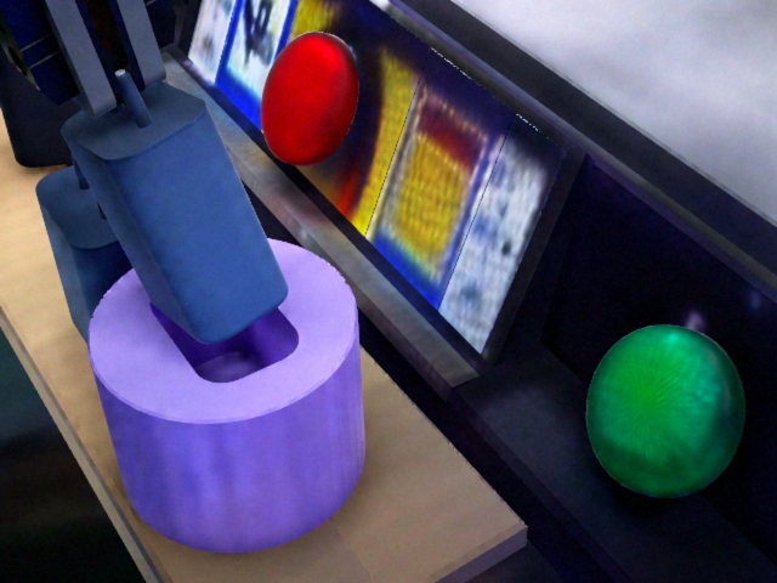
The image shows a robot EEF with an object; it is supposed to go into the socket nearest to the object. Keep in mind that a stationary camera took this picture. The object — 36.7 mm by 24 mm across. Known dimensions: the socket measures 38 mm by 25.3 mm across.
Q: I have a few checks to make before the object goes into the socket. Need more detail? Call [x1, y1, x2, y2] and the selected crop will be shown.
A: [20, 0, 470, 450]
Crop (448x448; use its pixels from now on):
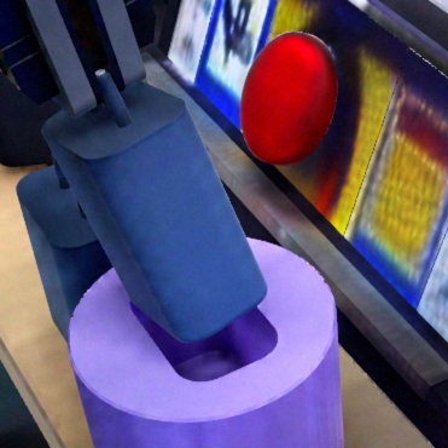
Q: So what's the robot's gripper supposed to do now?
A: Tilt the object's rear end 15 degrees to the right and 11 degrees toward the viewer, pivoting on its bottom. Twist it 4 degrees clockwise, as seen from its rear end. Then slide it straight in.
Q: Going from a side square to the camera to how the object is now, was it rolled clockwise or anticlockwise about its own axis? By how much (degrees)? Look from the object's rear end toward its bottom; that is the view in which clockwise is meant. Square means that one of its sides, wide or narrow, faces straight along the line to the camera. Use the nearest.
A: 14 degrees anticlockwise
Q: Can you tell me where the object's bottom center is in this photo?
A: (199, 296)
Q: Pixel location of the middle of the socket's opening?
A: (202, 319)
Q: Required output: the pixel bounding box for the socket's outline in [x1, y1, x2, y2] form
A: [129, 263, 278, 381]
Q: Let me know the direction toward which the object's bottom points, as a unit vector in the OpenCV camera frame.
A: [0.31, 0.79, 0.53]
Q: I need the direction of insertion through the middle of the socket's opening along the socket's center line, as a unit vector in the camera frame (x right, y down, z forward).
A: [0.02, 0.74, 0.67]
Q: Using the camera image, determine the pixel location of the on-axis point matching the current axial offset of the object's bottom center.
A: (198, 295)
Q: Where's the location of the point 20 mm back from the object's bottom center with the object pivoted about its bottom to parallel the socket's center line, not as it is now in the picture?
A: (188, 228)
